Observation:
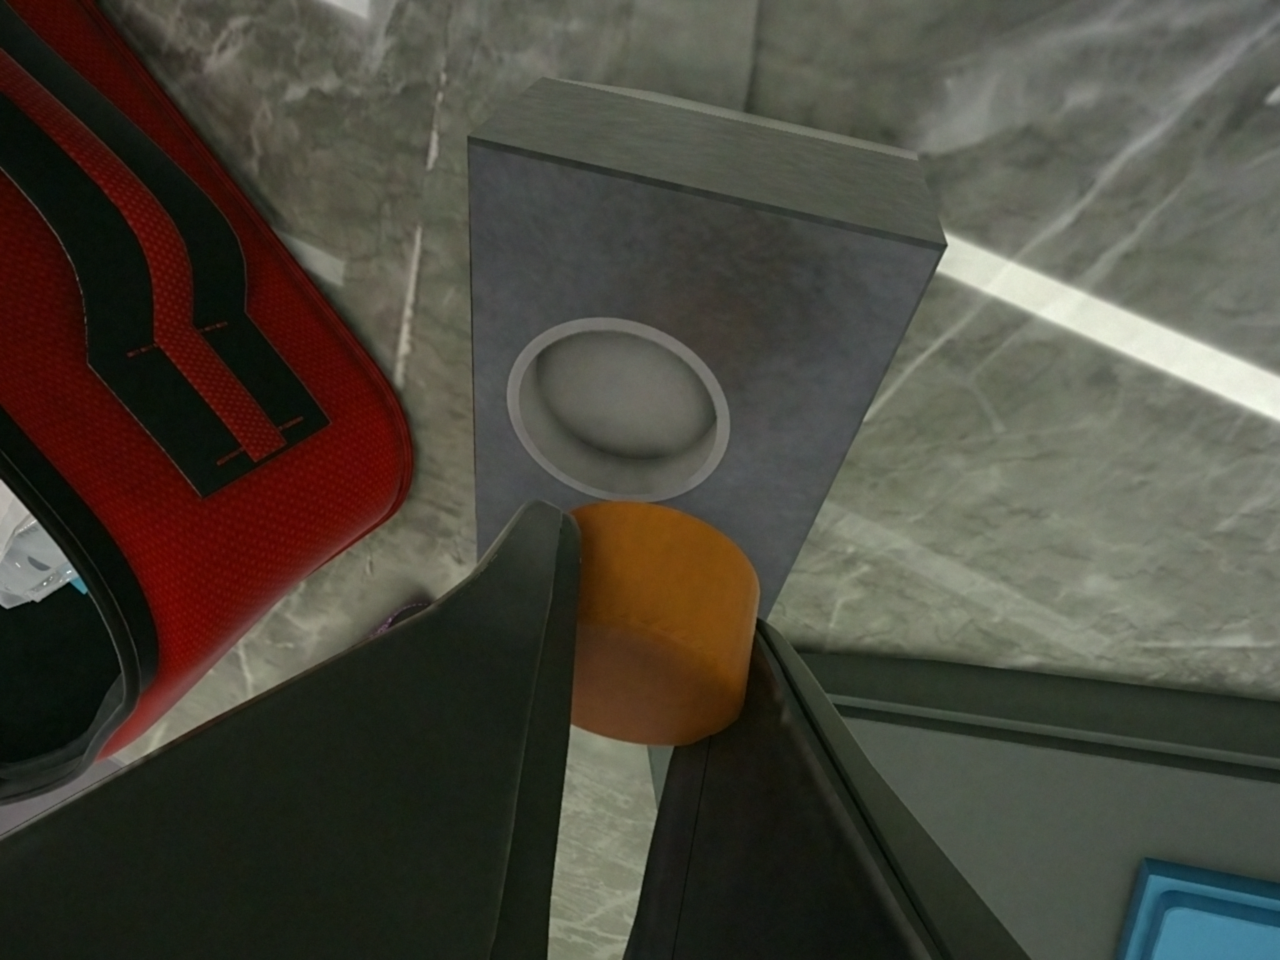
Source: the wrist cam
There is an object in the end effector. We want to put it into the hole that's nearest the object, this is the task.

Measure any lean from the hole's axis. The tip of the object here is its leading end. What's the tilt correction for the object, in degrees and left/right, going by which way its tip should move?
2° left

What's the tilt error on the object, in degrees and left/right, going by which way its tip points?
2° right

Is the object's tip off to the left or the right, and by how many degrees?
The right, 2°

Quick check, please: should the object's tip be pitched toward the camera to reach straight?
No

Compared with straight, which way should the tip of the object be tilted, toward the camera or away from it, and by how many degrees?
Away from the camera, 3°

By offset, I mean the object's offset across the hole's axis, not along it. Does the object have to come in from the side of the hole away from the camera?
Yes

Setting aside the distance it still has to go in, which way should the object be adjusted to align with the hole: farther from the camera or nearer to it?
Nearer

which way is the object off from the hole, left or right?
right
